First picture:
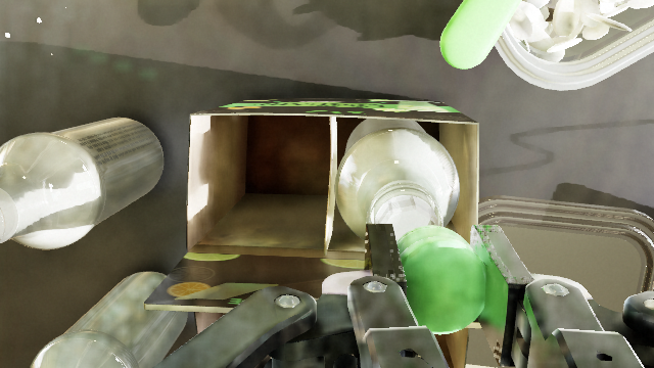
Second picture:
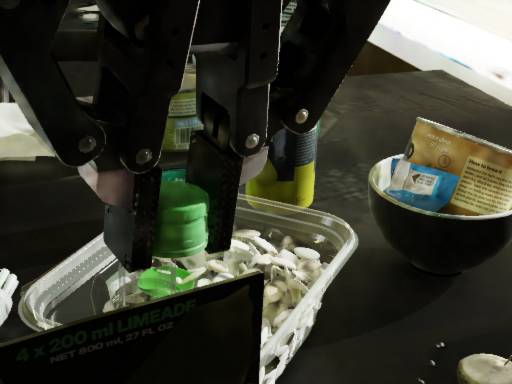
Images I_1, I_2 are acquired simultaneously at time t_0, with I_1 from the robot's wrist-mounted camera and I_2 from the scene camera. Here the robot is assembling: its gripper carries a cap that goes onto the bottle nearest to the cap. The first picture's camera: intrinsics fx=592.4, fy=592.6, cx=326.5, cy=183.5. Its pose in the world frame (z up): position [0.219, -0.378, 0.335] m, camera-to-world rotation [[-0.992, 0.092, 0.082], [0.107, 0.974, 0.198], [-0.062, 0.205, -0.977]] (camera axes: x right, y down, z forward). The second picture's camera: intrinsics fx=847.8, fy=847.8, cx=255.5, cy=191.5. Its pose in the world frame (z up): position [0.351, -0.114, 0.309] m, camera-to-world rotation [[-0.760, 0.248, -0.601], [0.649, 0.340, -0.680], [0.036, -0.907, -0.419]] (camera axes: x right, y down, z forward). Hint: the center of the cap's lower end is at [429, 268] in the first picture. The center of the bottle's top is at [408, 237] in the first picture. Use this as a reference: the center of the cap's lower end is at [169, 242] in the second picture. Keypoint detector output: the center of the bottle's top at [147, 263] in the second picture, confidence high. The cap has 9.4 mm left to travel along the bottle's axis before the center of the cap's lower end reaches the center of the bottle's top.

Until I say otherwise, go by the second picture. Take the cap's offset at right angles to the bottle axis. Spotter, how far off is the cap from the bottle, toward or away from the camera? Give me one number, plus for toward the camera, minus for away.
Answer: +3 mm
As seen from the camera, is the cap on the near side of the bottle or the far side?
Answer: near
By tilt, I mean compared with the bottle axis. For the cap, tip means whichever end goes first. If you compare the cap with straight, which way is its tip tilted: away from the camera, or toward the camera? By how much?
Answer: Toward the camera, 3 degrees
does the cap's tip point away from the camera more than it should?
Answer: no
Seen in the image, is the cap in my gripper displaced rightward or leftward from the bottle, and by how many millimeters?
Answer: Rightward, 8 mm
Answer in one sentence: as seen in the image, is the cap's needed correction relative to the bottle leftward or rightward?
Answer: Its needed correction is leftward.
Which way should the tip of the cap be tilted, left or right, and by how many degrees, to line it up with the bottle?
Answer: Right, 2 degrees
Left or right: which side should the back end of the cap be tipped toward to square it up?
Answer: Left
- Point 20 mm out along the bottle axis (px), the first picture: [414, 260]
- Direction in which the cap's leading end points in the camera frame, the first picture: [0.01, -0.17, 0.99]
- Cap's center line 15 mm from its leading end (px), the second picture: [170, 200]
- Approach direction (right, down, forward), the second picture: [-0.04, 0.91, 0.42]
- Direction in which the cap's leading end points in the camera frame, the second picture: [-0.06, 0.93, 0.36]
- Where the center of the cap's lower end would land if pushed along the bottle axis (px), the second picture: [169, 266]
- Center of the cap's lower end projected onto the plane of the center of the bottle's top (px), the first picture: [426, 257]
